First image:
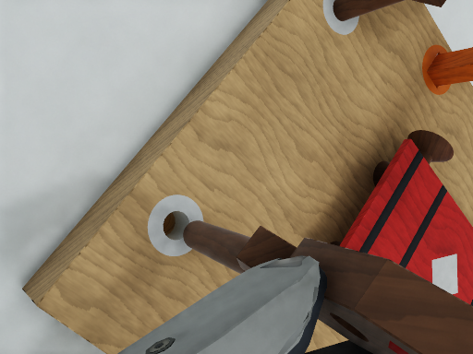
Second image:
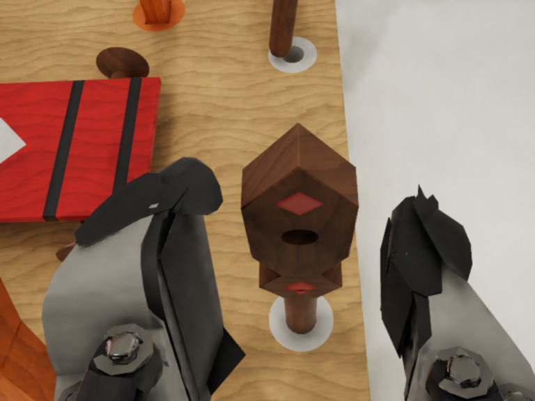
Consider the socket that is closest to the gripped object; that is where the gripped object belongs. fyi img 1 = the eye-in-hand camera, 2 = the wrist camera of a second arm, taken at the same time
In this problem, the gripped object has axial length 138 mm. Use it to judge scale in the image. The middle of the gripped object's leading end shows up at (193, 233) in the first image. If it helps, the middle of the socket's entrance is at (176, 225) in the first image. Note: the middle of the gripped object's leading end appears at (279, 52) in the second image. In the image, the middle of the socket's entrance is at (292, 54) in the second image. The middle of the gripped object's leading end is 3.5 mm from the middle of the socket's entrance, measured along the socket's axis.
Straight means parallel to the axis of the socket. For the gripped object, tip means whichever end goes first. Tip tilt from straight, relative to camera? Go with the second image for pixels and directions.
7.1° toward the camera.
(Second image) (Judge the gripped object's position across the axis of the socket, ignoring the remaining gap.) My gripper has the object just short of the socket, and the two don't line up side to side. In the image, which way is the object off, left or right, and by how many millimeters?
Left, 6.4 mm
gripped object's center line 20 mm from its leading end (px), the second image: (283, 16)
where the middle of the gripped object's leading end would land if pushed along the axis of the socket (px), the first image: (189, 232)
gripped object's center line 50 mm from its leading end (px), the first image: (243, 254)
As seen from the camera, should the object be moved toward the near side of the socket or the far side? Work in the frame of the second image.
far
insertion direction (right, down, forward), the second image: [0.06, 0.48, 0.88]
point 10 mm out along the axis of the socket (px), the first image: (188, 228)
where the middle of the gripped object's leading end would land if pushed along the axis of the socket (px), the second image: (279, 57)
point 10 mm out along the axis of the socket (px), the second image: (292, 39)
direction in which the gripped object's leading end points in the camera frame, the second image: [-0.08, 0.58, 0.81]
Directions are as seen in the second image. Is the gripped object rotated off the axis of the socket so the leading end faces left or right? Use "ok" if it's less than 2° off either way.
left
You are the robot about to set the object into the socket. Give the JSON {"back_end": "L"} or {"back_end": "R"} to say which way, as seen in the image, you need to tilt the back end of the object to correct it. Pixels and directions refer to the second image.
{"back_end": "L"}
